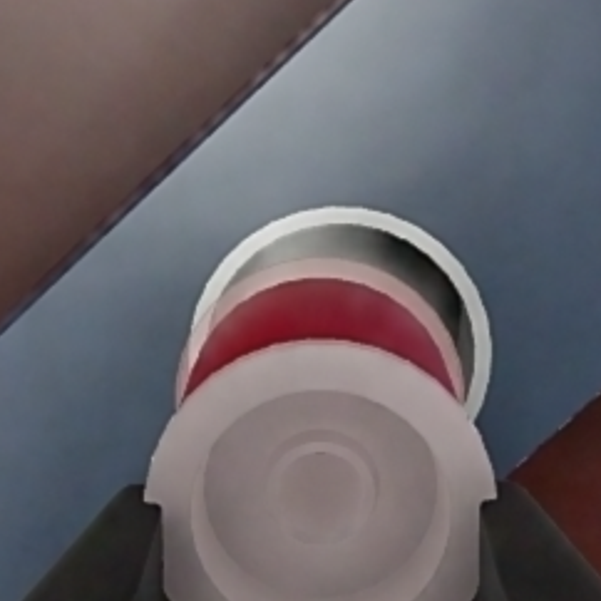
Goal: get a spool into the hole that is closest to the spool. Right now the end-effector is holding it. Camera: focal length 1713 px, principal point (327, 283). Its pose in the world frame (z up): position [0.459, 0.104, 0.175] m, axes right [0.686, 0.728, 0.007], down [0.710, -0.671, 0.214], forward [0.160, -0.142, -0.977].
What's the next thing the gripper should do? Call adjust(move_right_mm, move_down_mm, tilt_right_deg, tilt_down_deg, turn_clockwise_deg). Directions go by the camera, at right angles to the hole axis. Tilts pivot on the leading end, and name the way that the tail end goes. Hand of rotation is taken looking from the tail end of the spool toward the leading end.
adjust(2.0, 3.5, 0, 0, 0)
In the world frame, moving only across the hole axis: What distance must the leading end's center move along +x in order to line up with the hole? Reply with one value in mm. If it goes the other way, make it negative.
4
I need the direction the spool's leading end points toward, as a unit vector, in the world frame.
[0.00, 0.00, -1.00]
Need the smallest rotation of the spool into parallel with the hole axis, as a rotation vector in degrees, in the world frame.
[0, 0, 0]
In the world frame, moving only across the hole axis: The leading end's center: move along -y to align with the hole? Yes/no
Yes
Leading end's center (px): (319, 394)
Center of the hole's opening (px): (340, 356)
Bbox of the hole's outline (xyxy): [205, 223, 475, 484]
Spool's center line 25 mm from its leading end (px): (320, 502)
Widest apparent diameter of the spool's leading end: 287 px
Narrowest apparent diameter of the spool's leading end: 273 px
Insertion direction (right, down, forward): [-0.01, -0.21, 0.98]
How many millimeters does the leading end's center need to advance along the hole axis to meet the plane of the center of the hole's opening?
Hard to tell from nearly end-on: roughly 16 to 34 mm. A look from the side would settle it.
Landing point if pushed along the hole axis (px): (319, 320)
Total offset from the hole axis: 4 mm
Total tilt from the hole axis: 0 deg
